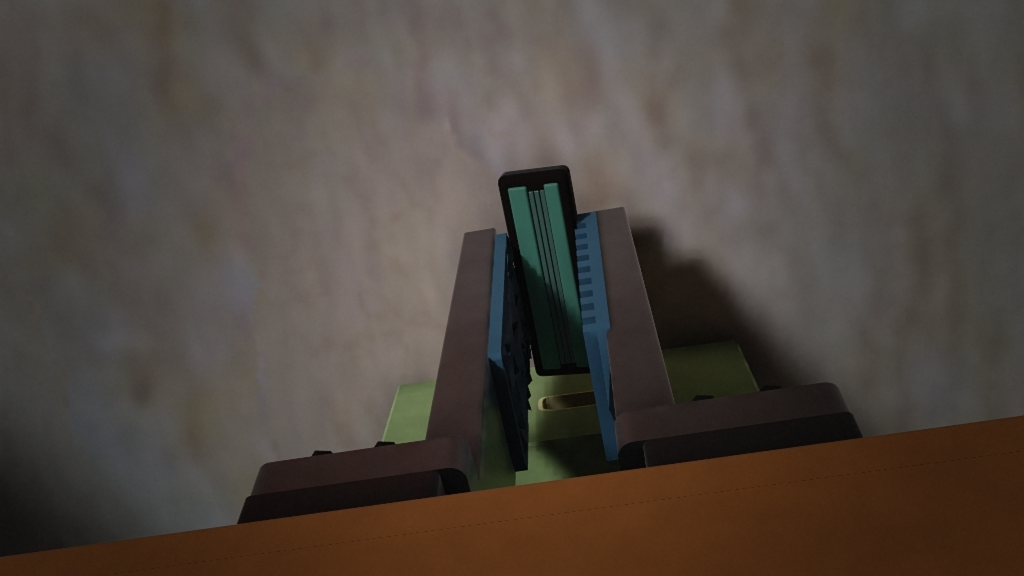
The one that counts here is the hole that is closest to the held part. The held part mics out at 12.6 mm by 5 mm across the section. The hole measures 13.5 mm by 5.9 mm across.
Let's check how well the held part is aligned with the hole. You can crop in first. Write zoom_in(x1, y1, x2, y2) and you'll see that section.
zoom_in(420, 150, 740, 470)
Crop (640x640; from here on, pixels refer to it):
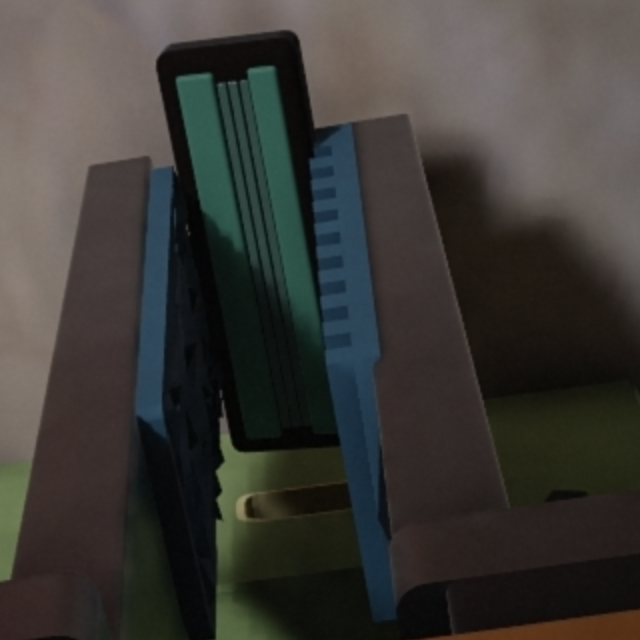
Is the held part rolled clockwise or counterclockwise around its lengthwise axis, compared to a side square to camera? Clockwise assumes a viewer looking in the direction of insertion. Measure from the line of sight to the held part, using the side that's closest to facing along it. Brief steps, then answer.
Across its leading end, its midline runs from (235, 446) to (365, 437)
Square to the camera, that would run from (234, 454) to (365, 430)
So it's rolled about 14° clockwise
=> Clockwise
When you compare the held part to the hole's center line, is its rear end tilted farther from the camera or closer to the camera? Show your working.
Leading end at (300, 442)
30 mm back along its center line: (244, 147)
If it were straight, that would be at (253, 138)
The difference has a component of 6.5 px closer to the camera
At about 3.03 px/mm, that's 6.5 / 3.03 = 2.1 mm
Its rear end leans asin(2.1 / 30) = 4° that way, so its leading end points farther from the camera
=> Closer
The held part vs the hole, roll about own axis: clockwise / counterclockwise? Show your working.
Across its leading end, its midline runs from (235, 446) to (365, 437)
Matched to the hole, that would run from (234, 452) to (366, 431)
So it's rolled about 11° clockwise
=> Clockwise
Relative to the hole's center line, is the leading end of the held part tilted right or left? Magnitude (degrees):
Right, 2°
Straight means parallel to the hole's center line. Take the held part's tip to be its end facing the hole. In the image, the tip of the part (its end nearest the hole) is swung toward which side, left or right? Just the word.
right
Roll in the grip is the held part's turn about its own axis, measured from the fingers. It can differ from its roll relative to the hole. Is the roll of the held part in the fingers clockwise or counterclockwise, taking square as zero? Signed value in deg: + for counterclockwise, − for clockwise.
-10
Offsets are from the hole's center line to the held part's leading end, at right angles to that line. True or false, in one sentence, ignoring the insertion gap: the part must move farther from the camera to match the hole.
True, it must move farther from the camera.
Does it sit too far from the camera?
No.
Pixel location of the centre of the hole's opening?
(314, 499)
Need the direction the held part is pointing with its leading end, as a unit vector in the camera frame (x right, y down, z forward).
[0.18, 0.90, 0.39]
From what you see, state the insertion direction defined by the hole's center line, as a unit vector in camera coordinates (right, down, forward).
[0.16, 0.93, 0.32]
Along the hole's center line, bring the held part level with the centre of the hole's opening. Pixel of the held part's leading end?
(310, 508)
